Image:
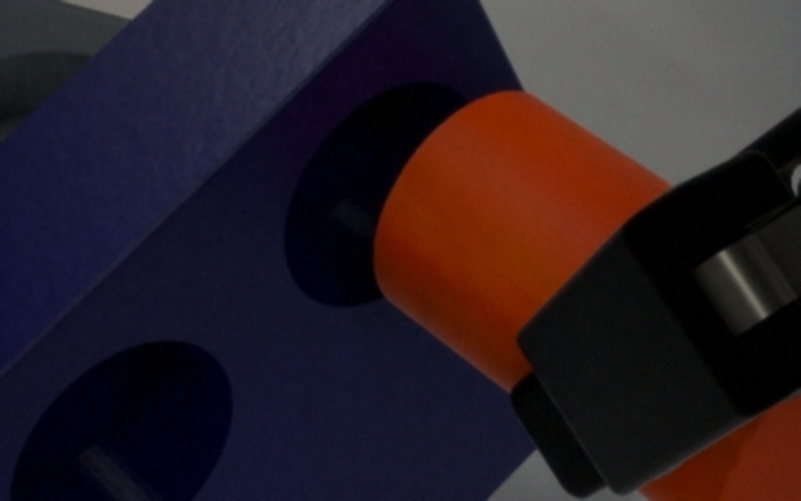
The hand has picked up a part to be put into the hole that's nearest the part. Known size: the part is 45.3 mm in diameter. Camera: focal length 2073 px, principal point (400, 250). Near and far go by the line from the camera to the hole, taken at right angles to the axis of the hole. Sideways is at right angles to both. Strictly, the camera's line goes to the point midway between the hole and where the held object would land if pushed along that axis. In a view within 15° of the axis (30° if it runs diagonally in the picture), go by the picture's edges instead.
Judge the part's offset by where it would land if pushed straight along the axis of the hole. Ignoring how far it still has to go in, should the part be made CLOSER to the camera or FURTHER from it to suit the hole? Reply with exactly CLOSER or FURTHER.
CLOSER

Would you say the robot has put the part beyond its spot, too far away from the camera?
Yes

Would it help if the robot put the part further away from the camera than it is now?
No

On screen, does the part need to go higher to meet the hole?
No

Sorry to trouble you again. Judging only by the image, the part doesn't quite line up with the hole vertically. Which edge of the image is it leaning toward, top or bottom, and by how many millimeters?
Top, 7.8 mm

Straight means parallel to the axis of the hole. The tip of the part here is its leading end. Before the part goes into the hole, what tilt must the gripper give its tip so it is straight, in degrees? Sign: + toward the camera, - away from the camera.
-4°
